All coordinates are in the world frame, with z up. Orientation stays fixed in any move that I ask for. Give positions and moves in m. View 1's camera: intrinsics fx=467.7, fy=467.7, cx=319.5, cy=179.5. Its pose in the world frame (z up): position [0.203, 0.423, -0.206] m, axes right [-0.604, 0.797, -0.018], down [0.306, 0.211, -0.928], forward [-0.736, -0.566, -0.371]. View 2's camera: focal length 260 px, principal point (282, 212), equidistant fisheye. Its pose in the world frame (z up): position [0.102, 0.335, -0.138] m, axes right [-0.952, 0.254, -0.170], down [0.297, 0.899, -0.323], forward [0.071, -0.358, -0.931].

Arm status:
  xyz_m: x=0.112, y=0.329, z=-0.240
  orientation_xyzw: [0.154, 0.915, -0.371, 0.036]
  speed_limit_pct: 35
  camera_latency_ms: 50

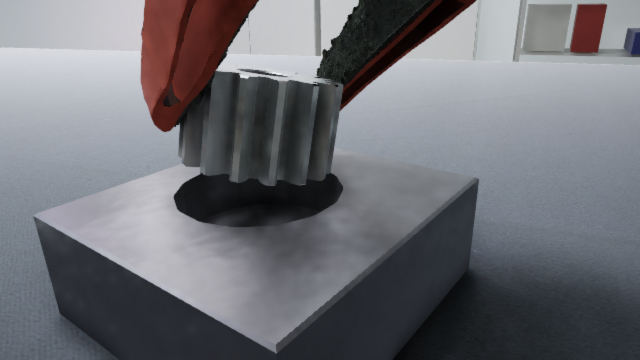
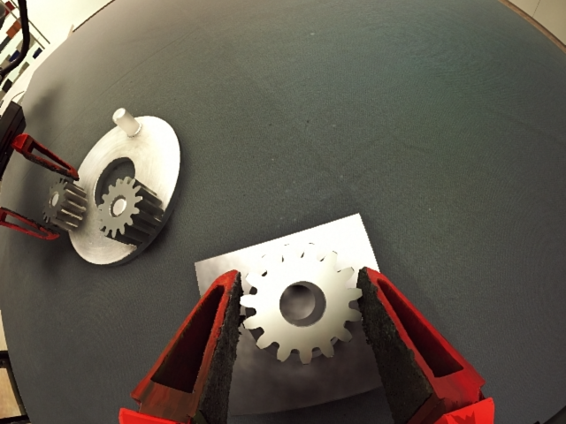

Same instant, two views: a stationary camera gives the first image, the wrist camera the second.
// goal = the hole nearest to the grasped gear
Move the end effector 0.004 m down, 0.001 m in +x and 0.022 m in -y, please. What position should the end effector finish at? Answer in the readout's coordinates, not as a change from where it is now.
x=0.113, y=0.307, z=-0.244
